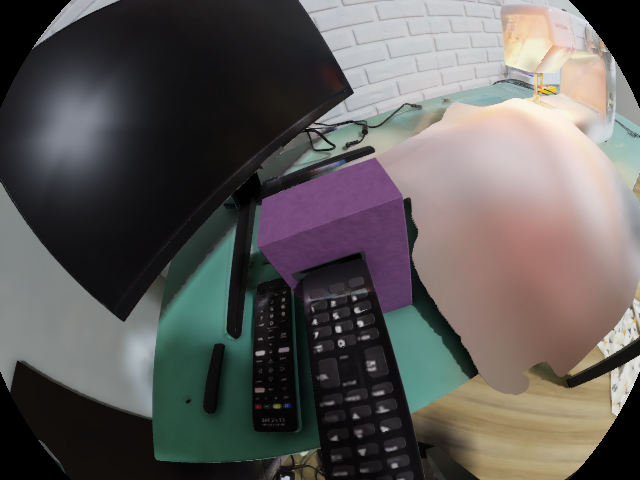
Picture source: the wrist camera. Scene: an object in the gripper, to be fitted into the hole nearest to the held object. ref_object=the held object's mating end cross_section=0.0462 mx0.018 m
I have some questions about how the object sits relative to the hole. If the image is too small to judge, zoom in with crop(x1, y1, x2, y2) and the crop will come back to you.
crop(200, 170, 510, 480)
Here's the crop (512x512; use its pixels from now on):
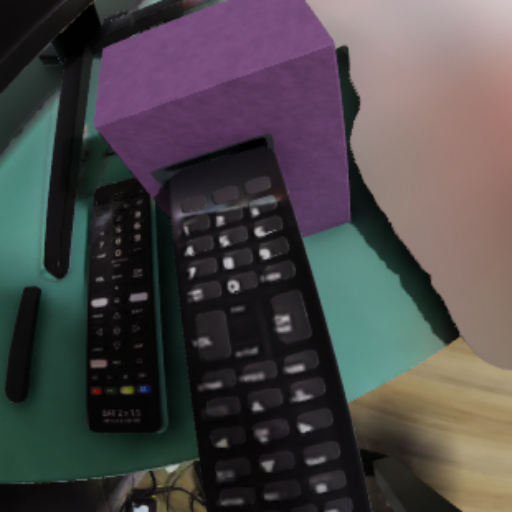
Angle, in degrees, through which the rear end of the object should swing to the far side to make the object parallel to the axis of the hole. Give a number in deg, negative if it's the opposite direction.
-0.3
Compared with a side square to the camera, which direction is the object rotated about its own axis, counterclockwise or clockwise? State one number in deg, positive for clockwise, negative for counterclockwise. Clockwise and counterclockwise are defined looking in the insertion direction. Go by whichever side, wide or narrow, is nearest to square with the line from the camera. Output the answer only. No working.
-9.1
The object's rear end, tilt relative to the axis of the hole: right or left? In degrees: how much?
0.0 deg
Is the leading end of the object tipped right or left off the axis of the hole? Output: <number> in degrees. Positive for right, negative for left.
0.0
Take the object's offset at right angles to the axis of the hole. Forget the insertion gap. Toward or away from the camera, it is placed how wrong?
Too far away from the camera
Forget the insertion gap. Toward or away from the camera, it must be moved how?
Toward the camera
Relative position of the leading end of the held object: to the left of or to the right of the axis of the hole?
right
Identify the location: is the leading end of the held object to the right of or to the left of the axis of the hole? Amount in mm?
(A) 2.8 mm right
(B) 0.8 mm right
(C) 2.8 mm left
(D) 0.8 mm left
A
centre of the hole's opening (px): (216,166)
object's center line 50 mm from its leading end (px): (245,277)
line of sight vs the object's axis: 52.8 deg
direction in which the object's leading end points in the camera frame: [-0.12, -0.69, 0.71]
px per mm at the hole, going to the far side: 1.5
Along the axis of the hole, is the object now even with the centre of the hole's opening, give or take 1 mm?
yes
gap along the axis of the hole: 0.1 mm
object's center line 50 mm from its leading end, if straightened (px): (245,277)
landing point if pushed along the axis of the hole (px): (223,168)
